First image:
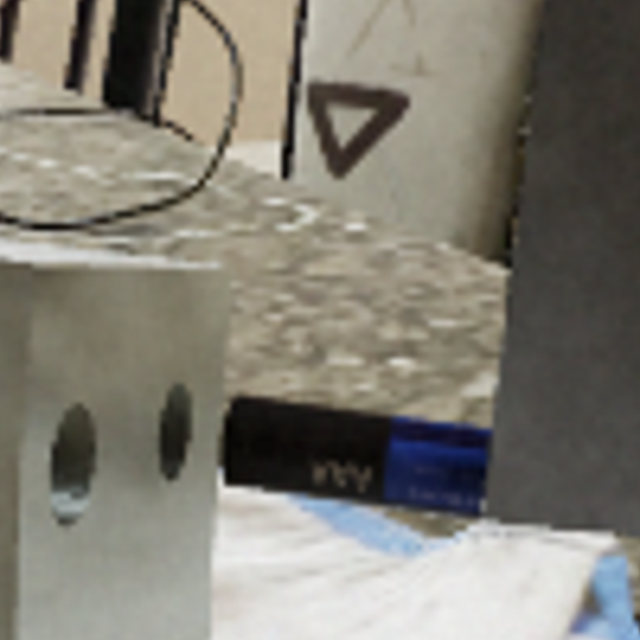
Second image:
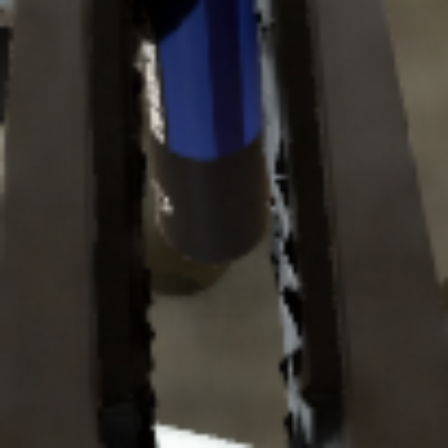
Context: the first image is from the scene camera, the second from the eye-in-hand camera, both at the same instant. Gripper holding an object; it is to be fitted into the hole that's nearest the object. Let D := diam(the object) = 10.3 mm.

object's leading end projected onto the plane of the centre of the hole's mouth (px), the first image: (165, 430)
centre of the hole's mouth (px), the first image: (175, 432)
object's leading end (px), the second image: (214, 220)
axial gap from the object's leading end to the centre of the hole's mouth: 0.69 cm
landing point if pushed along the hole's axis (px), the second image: (210, 254)
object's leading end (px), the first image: (225, 438)
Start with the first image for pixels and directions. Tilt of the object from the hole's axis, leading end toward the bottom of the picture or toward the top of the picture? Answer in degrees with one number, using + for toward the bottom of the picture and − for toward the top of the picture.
-1
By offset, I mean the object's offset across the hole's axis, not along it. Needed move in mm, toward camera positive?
-3.6 mm
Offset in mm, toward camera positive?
3.6 mm
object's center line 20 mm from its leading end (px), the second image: (205, 94)
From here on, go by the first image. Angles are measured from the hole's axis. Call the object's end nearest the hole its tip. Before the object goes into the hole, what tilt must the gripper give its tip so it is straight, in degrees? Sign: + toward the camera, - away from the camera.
-7°
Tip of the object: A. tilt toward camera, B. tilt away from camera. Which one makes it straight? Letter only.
B
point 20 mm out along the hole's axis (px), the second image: (185, 133)
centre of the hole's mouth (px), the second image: (174, 241)
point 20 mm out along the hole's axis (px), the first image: (347, 454)
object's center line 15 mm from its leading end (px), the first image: (360, 458)
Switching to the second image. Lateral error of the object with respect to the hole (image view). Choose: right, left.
Right
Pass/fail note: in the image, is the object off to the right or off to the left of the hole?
Off to the right
